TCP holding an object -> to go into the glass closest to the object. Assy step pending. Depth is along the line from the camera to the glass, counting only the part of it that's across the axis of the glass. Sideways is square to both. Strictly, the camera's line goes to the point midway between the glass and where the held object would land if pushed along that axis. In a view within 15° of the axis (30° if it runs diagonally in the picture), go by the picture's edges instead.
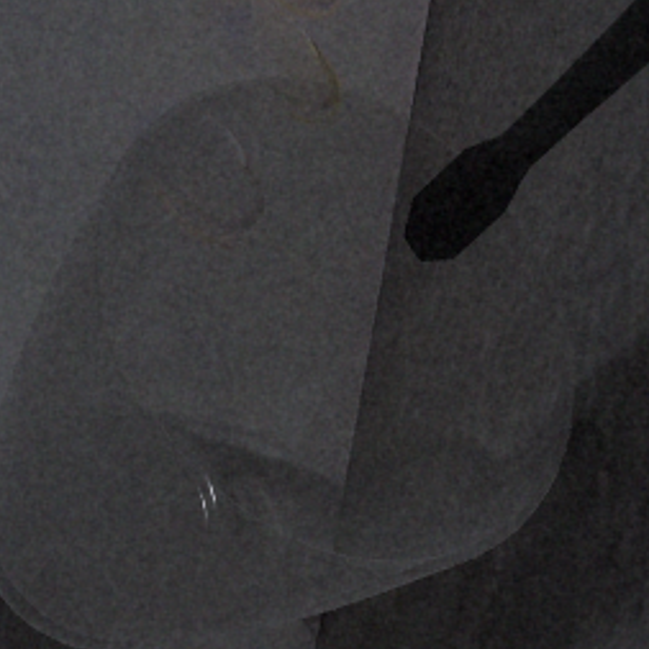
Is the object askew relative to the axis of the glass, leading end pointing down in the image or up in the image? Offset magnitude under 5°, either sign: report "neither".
neither
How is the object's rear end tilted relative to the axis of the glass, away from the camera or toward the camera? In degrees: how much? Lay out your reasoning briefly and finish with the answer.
Leading end at (412, 247)
30 mm back along its center line: (589, 82)
If it were straight, that would be at (576, 100)
The difference has a component of 24.0 px away from the camera
At about 5.84 px/mm, that's 24.0 / 5.84 = 4.1 mm
Its rear end leans asin(4.1 / 30) = 8° that way, so its leading end points toward the camera
=> away, 8°
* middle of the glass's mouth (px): (363, 302)
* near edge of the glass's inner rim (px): (188, 459)
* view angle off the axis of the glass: 41°
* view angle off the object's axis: 53°
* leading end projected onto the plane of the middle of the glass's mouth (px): (359, 295)
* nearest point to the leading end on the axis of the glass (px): (417, 255)
